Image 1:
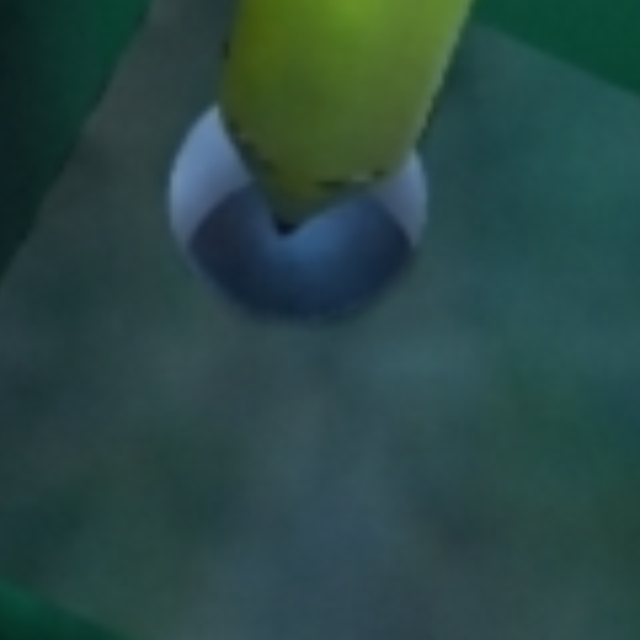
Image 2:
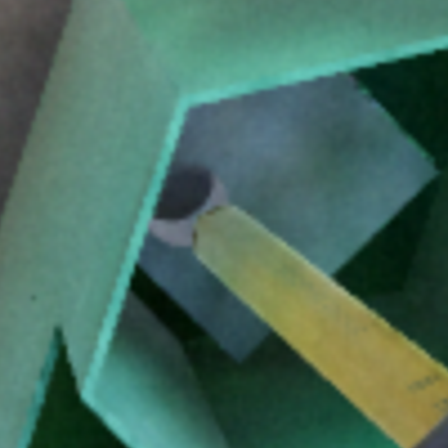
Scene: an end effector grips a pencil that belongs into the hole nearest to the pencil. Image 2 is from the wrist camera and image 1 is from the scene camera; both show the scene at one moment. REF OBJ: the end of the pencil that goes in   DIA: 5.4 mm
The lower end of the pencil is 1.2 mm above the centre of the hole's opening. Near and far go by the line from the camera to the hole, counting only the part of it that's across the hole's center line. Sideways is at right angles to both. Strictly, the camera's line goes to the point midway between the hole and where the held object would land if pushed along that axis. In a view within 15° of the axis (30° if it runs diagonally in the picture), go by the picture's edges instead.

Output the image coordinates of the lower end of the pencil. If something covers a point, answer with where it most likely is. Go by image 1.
(284, 228)
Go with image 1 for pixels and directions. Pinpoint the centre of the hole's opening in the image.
(297, 198)
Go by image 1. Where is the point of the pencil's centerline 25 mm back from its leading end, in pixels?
(352, 6)
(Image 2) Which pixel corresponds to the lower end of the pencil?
(198, 215)
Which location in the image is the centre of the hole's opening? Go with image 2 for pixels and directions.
(185, 204)
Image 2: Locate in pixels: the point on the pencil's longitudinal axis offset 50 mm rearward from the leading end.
(293, 296)
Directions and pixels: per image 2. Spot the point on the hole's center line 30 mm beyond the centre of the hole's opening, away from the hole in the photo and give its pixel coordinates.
(223, 273)
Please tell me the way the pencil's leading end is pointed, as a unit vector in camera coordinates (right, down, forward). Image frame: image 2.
[-0.21, -0.10, 0.97]
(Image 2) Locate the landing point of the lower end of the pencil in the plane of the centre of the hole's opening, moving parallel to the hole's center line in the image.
(196, 212)
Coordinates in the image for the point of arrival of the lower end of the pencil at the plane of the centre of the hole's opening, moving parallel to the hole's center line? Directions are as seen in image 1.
(284, 238)
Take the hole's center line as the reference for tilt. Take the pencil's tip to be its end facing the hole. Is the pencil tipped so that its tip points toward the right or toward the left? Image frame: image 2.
Its tip points toward the left.
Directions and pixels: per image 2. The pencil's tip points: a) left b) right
a
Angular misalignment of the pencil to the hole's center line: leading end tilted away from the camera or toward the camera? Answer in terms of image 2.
away
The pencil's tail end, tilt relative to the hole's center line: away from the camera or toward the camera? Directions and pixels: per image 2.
toward
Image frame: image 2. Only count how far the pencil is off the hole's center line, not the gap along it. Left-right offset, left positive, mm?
-0.7 mm
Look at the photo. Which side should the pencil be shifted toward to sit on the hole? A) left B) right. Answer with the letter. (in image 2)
A
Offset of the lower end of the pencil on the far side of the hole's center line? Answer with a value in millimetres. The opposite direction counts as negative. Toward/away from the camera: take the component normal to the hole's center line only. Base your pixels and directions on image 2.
+1.5
